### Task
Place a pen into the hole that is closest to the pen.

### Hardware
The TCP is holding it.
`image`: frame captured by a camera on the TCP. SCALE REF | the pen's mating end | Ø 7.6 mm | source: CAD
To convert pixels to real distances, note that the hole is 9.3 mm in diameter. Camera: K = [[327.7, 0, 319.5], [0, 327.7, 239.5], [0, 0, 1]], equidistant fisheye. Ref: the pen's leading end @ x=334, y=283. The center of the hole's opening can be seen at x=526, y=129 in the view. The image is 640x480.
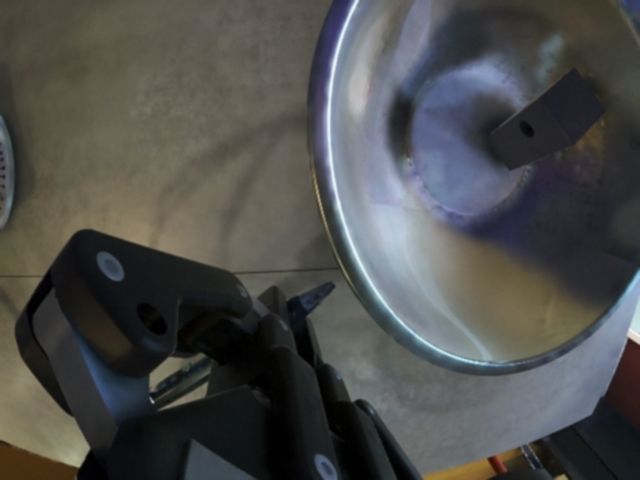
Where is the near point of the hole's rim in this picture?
x=530, y=125
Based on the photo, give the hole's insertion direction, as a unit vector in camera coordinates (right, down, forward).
[0.78, -0.61, -0.10]
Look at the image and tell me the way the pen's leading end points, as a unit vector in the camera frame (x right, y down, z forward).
[0.79, -0.59, -0.19]
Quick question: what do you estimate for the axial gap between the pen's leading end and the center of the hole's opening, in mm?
112.5 mm
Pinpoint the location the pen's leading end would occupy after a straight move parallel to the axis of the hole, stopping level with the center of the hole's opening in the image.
x=529, y=125
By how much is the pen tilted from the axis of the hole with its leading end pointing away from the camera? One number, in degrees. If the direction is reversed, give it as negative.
-5
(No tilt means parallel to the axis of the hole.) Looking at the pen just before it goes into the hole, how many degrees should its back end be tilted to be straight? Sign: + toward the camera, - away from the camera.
+5°
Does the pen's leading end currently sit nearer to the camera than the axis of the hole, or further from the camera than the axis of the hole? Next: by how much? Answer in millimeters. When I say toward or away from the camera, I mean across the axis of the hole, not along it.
Nearer, 4.0 mm
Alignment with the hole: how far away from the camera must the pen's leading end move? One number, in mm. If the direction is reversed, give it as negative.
4.0
